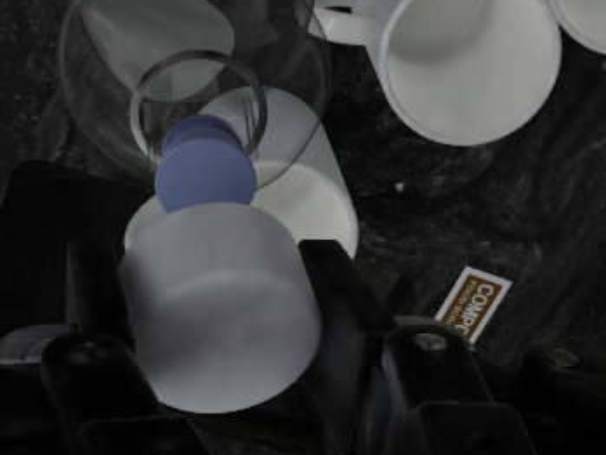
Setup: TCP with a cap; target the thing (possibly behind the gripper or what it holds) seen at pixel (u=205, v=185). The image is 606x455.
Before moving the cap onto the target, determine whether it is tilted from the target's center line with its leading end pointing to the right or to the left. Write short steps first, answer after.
Leading end at [209, 277]
10 mm back along its center line: [219, 317]
If it were straight, that would be at [210, 312]
The difference has a component of 8.3 px to the right
At about 6.14 px/mm, that's 8.3 / 6.14 = 1.4 mm
Its tail end leans asin(1.4 / 10) = 8° that way, so its leading end points to the left
So: Left

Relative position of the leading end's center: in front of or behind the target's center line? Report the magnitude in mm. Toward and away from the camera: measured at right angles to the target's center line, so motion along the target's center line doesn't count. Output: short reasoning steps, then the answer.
Leading end at [209, 277], target at [205, 185]
Gap along the axis ≈ 35.5 mm
Pushed straight on, it lands at [203, 177]
Its miss has a component of 8.0 px toward the viewer
Scale that way ≈ 4.38 px/mm
Offset = 8.0 / 4.38 = 1.8 mm
So: In front, 1.8 mm

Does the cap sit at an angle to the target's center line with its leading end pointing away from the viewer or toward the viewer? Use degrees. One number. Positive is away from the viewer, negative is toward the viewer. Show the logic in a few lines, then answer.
If it were straight, the cap would be seen about 34° from end-on
It's seen about 42° from end-on
Its tail end leans 42 - 34 = 8° away from the viewer, so its leading end points toward the viewer
So: -8
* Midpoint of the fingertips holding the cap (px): [208, 288]
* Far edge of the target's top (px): [208, 229]
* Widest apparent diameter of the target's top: 102 px
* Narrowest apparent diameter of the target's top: 89 px
